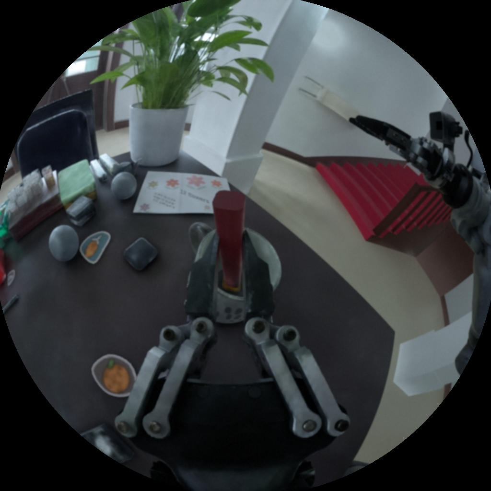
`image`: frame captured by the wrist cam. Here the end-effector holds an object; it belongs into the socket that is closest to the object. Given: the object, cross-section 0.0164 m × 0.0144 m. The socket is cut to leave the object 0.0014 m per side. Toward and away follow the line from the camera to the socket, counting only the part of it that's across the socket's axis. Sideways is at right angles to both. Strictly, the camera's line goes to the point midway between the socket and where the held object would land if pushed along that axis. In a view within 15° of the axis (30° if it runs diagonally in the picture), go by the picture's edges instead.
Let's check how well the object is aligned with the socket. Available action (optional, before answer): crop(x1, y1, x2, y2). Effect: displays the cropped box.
crop(190, 230, 290, 330)
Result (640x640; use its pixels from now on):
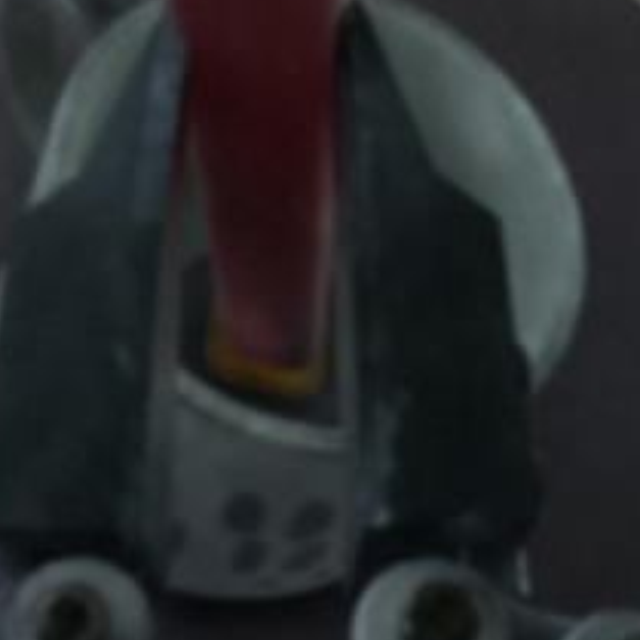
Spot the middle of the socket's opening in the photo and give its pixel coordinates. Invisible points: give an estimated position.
(268, 340)
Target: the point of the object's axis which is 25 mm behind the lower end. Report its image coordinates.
(271, 273)
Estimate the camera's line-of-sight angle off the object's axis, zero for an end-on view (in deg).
20
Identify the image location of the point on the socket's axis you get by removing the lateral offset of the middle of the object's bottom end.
(294, 298)
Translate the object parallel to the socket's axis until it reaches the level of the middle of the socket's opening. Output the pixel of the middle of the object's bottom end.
(249, 368)
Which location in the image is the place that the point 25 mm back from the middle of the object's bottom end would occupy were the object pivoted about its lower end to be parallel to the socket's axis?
(316, 261)
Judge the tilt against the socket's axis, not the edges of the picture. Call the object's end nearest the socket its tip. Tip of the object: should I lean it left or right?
Left.
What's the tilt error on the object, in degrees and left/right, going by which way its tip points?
11° right
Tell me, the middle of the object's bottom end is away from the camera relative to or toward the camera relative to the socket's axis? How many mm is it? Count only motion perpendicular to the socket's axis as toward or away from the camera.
7.5 mm toward
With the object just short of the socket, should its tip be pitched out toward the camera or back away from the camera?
Out toward the camera
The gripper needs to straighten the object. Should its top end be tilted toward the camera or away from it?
away
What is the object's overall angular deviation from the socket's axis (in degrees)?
17
